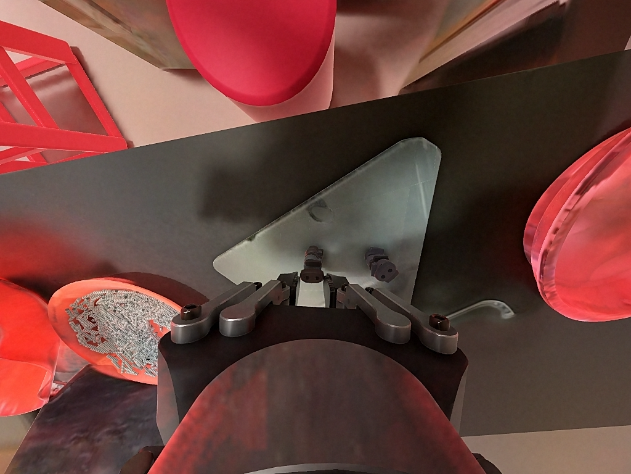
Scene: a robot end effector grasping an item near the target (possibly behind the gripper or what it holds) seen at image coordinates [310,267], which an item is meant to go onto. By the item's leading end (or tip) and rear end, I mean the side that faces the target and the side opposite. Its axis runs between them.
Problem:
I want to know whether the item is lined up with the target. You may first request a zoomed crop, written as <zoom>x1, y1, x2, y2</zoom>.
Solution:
<zoom>260, 230, 360, 330</zoom>
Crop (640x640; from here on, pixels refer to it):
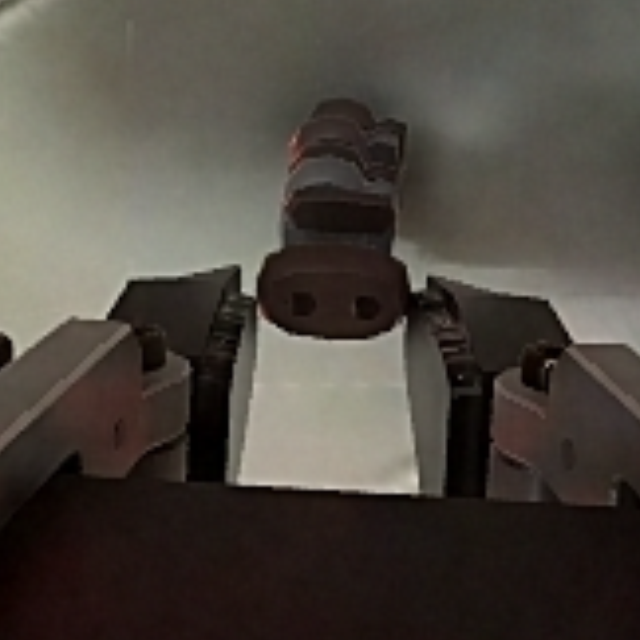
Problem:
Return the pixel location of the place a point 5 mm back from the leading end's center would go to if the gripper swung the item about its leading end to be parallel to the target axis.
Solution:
(333, 295)
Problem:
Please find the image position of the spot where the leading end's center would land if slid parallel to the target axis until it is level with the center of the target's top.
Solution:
(335, 238)
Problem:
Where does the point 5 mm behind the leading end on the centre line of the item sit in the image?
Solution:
(333, 296)
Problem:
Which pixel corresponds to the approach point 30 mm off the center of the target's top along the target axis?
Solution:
(316, 364)
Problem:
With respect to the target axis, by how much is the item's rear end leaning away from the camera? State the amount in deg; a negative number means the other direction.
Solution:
+2
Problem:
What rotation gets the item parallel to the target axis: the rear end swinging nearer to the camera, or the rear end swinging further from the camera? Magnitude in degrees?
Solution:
2° nearer
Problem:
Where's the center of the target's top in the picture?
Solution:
(322, 236)
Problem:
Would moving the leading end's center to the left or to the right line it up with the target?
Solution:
Left
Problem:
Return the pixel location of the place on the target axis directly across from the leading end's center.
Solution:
(321, 273)
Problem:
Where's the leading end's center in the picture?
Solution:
(333, 275)
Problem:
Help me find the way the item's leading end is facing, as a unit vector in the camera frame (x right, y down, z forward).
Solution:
[-0.01, -0.44, 0.90]
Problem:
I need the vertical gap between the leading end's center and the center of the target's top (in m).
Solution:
0.010
